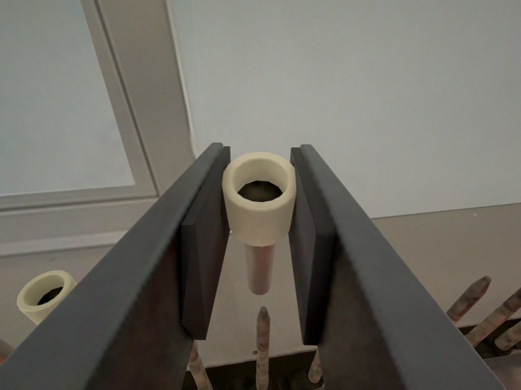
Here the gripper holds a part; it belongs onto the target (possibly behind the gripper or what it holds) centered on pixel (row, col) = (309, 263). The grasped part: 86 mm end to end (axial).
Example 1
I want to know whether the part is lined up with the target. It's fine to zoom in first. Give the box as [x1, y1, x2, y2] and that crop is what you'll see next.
[210, 240, 320, 350]
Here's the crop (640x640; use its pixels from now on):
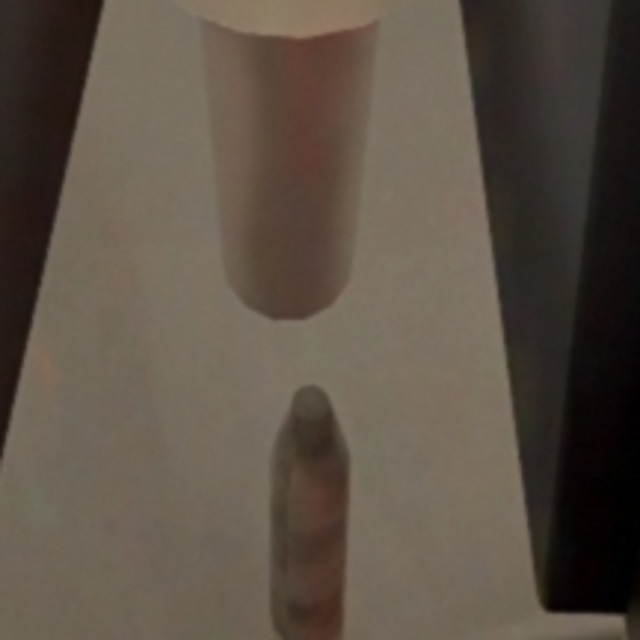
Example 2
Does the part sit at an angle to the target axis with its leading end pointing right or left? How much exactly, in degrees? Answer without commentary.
0°
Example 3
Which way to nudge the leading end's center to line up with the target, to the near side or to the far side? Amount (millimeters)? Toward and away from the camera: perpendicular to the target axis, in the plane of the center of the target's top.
2.1 mm to the far side
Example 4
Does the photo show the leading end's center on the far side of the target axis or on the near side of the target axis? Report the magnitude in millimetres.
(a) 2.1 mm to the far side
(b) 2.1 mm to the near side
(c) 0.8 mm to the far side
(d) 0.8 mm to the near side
b
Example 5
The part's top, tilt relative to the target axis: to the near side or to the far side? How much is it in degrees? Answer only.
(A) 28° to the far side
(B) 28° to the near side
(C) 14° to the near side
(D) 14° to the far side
C
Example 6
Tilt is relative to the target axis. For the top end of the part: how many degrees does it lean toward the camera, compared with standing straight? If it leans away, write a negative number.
+14°
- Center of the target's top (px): (310, 402)
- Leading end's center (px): (288, 253)
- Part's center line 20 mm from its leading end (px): (288, 170)
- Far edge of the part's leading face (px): (289, 188)
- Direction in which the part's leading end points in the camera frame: [-0.01, 0.60, 0.80]
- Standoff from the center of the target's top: 31.3 mm
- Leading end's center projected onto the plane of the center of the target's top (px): (288, 422)
